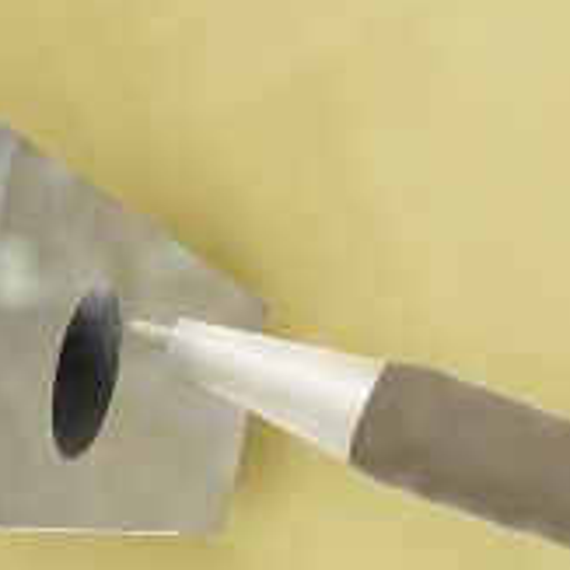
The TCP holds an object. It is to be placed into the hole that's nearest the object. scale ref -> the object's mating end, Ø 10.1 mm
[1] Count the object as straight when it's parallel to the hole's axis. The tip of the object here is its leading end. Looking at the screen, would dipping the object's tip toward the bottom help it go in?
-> Yes
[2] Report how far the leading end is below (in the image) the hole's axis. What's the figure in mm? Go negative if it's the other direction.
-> -3.8
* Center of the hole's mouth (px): [88, 371]
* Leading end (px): [132, 327]
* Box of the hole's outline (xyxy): [52, 282, 121, 460]
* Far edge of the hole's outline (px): [117, 375]
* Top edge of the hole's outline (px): [105, 282]
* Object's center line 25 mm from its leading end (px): [449, 441]
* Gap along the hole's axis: 2.3 mm
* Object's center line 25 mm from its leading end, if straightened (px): [465, 385]
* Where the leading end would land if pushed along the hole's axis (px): [101, 321]
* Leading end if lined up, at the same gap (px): [120, 376]
